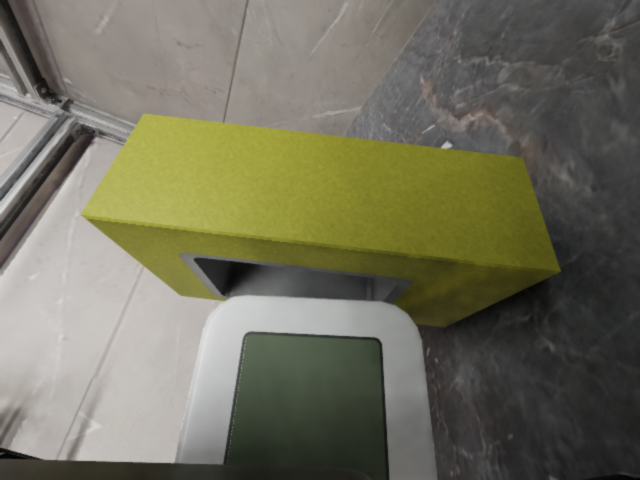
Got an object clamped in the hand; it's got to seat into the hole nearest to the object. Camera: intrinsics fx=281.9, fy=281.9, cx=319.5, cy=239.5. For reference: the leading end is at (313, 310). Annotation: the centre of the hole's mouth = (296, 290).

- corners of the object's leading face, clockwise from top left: (229, 291), (399, 300), (373, 323), (252, 317)
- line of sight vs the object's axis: 77°
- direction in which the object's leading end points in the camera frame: [0.04, -0.89, 0.45]
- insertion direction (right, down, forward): [0.11, -0.87, 0.48]
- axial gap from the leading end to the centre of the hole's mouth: 7.3 mm
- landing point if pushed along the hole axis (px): (315, 293)
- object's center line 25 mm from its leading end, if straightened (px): (306, 375)

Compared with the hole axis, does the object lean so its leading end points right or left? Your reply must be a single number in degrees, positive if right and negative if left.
-4

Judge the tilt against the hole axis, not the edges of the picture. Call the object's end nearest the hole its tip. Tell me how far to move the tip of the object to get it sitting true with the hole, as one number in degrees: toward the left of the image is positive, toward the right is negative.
-4°

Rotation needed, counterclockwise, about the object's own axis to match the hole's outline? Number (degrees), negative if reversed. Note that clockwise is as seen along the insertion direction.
0

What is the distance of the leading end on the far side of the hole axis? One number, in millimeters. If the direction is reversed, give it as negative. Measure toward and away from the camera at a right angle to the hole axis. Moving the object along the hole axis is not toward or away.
1.5

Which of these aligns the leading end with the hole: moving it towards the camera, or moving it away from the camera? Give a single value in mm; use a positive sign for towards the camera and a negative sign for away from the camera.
1.5

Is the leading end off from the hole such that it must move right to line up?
no

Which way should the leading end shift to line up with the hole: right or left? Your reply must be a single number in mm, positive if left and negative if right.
8.4

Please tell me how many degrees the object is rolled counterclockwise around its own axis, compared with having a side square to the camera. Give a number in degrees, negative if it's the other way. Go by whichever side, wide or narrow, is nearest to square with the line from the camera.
-1

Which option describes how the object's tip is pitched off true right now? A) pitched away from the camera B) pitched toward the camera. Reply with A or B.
B

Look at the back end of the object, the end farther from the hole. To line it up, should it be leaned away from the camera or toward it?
Toward it
